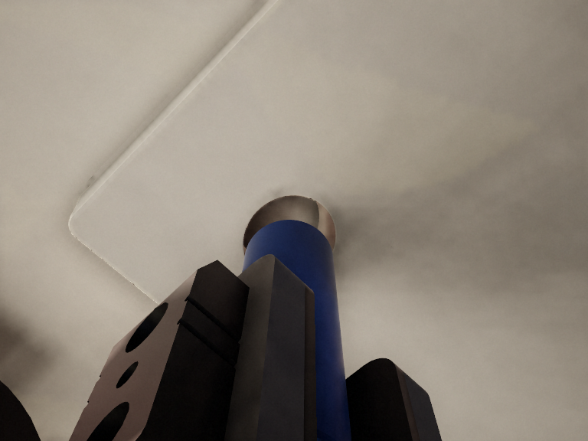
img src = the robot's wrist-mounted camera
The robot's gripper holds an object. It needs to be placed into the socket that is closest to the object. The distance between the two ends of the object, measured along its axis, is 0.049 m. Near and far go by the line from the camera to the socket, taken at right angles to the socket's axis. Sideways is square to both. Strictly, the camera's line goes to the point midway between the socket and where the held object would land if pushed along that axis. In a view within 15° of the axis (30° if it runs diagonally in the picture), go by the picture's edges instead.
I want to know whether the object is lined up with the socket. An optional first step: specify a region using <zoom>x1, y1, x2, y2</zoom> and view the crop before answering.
<zoom>190, 150, 390, 350</zoom>
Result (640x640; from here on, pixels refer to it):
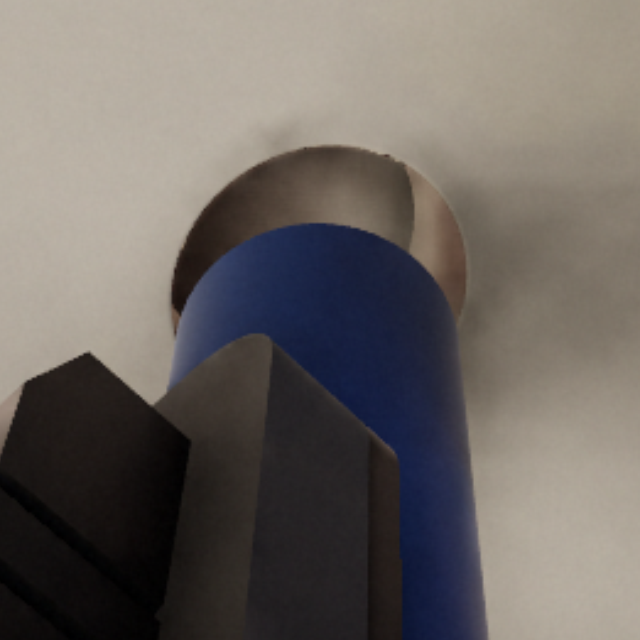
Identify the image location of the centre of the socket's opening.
[320, 291]
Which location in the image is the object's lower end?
[317, 350]
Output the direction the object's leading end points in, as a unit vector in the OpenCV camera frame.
[0.00, -0.43, 0.90]
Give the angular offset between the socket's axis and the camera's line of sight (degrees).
20 deg
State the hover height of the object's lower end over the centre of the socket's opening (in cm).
0.5 cm
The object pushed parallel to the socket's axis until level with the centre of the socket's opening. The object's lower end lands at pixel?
[305, 323]
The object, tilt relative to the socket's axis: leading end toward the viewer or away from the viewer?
Toward
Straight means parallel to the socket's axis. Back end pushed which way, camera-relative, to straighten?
Toward the camera.
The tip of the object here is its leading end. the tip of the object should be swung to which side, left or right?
left
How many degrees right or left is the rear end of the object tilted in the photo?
11° left.
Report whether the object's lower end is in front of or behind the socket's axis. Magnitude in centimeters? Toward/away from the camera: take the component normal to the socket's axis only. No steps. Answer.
Behind, 0.1 cm
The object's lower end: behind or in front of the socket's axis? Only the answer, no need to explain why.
Behind
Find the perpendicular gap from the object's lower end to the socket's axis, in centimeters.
0.2 cm
